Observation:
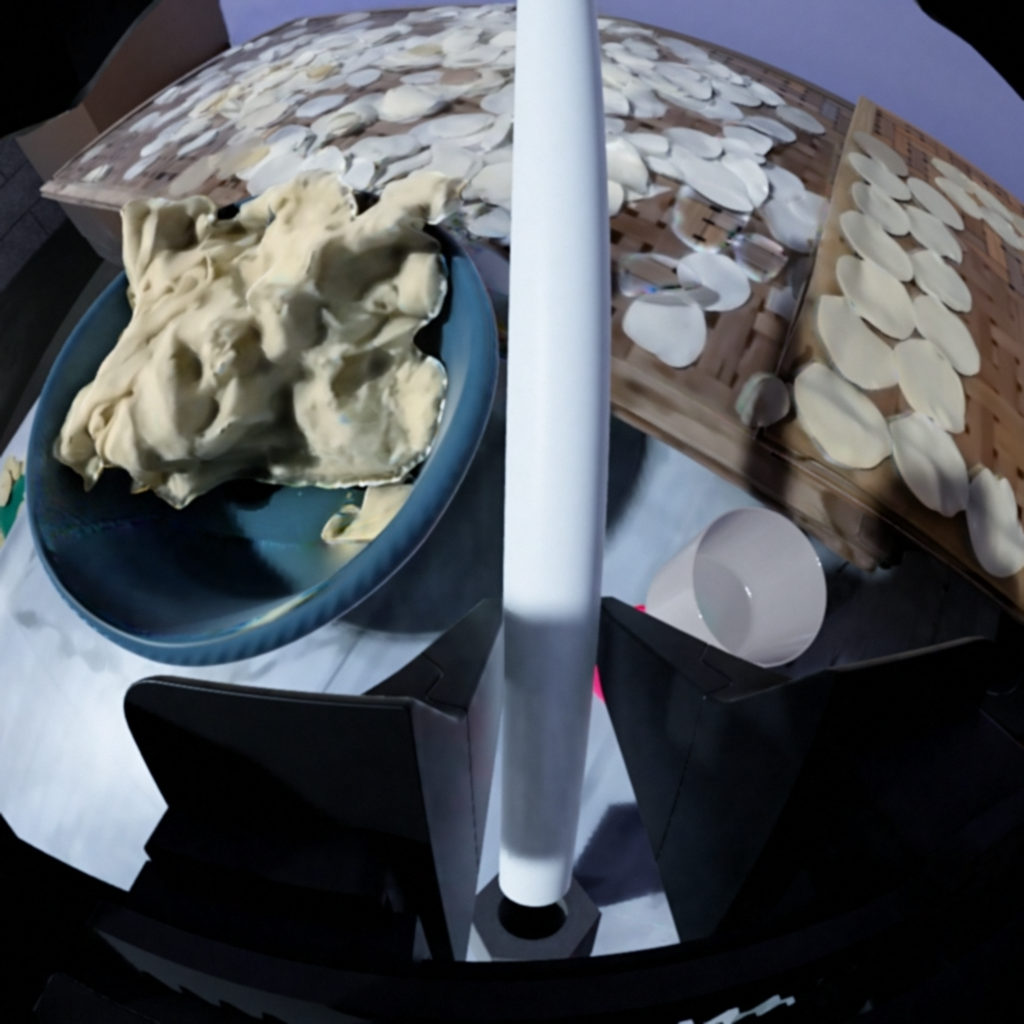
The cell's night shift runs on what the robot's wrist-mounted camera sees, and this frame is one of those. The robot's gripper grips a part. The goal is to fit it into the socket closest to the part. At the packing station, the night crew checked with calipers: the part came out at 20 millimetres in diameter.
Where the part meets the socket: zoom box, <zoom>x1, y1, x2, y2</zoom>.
<zoom>280, 594, 710, 1024</zoom>
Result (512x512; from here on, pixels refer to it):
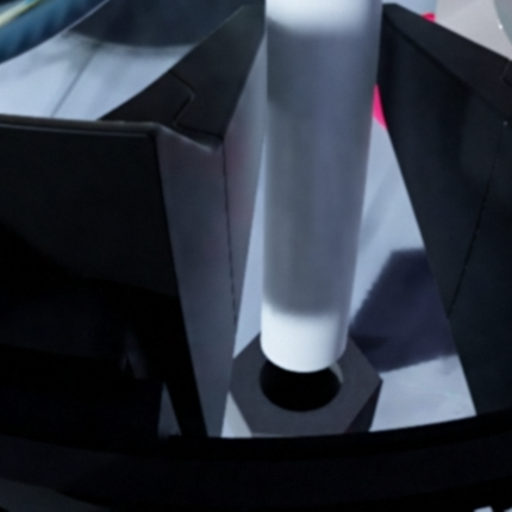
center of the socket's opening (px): (300, 378)
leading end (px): (303, 341)
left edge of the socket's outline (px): (259, 376)
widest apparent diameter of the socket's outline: 83 px
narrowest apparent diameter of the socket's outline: 65 px
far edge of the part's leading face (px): (304, 312)
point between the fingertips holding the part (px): (310, 32)
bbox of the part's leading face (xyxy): [261, 313, 345, 372]
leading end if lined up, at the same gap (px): (302, 322)
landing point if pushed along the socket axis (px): (301, 395)

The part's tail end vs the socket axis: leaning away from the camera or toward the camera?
away

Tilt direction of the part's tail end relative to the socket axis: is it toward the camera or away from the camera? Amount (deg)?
away, 6 degrees

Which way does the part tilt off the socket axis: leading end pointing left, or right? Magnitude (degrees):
left, 1 degree

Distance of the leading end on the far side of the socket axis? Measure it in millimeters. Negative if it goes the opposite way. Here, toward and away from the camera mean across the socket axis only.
-6.0

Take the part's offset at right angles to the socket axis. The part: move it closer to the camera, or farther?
Farther
